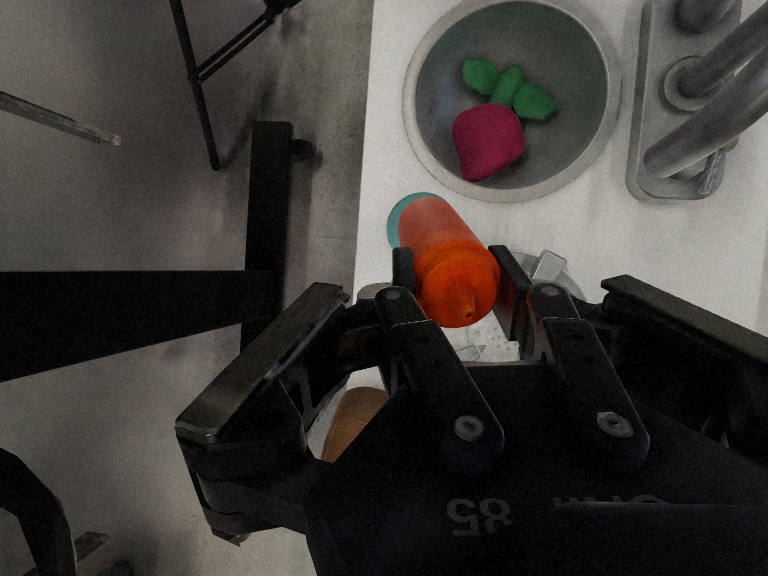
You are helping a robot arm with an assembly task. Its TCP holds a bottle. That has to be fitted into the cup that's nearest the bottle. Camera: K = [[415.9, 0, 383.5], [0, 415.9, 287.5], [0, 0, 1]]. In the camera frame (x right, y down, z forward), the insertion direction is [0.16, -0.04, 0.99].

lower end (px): (427, 226)
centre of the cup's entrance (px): (421, 228)
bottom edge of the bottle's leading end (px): (426, 255)
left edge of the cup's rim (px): (387, 229)
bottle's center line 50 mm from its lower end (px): (441, 256)
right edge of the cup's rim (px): (456, 227)
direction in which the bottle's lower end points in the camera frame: [-0.02, -0.40, 0.92]

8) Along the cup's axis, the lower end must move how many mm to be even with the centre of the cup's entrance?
Can't tell exactly when looking along the axis: about 21 to 50 mm. A side view would settle it.
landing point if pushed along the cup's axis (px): (431, 233)
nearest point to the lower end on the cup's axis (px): (416, 220)

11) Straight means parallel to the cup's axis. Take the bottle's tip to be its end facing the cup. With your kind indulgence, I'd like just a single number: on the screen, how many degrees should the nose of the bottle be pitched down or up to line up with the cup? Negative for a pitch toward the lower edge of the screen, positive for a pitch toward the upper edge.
-21°

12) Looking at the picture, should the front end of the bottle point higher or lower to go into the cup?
lower

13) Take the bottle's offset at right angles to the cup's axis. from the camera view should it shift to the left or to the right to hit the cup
to the left

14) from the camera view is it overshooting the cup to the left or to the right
to the right

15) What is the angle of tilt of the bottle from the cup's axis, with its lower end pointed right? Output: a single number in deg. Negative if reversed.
-10

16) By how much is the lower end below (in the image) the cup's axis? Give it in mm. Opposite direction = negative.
3.5

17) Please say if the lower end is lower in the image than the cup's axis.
yes
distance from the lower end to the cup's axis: 7.3 mm
